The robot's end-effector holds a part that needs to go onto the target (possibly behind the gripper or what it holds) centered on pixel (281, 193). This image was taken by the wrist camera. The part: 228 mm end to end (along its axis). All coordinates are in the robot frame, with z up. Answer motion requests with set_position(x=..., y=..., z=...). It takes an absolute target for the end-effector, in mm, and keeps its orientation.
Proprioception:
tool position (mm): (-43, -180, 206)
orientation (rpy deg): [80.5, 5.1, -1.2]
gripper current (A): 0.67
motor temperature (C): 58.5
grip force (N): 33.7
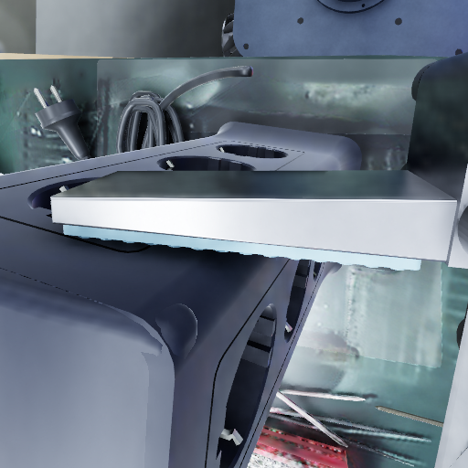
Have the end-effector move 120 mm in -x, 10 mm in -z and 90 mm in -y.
set_position(x=-163, y=-270, z=196)
